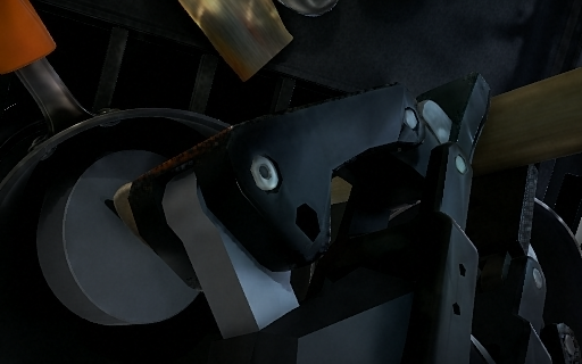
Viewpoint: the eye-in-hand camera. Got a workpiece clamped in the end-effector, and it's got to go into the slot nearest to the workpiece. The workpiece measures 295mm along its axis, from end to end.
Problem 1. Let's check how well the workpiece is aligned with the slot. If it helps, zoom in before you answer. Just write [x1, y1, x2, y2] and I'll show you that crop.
[70, 150, 250, 330]
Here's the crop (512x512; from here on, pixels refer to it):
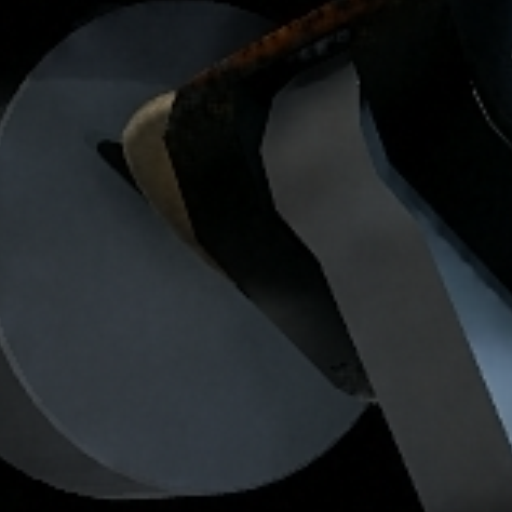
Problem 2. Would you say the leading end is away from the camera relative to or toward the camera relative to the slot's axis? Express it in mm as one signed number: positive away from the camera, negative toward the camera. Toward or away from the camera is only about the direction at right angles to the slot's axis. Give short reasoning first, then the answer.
Leading end at (198, 241), slot at (217, 239)
Gap along the axis ≈ 0.6 mm
Pushed straight in, it lands at (196, 242)
Its miss has a component of 21.3 px toward the camera
Scale that way ≈ 4.6 px/mm
Offset = 21.3 / 4.6 = 4.6 mm
Answer: -4.6
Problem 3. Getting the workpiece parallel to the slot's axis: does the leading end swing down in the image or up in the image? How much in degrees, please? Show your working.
Leading end at (198, 241)
10 mm back along its center line: (225, 234)
If it were straight, that would be at (228, 234)
The difference has a component of 0.7 px up in the image
At about 5.49 px/mm, that's 0.7 / 5.49 = 0.1 mm
Its rear end leans asin(0.1 / 10) = 1° that way, so its leading end points down in the image
Answer: Up, 1 degree
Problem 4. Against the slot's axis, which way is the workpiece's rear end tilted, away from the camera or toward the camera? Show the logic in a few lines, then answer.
If it were straight, the workpiece would be seen about 33° from end-on
It's seen about 30° from end-on
Its rear end leans 33 - 30 = 3° toward the camera, so its leading end points away from the camera
Answer: Toward
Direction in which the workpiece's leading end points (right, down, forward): [-0.67, 0.20, 0.71]
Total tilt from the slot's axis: 3 degrees
